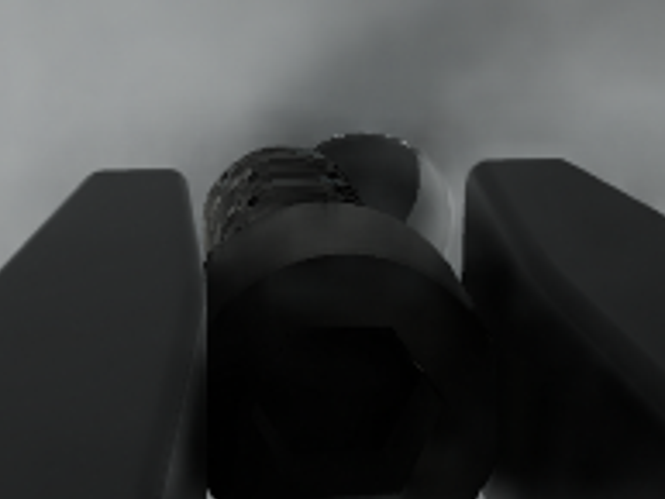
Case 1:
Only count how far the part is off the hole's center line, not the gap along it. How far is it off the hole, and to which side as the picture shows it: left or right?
4.5 mm to the left
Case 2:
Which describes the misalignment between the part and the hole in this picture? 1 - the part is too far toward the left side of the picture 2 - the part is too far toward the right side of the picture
1
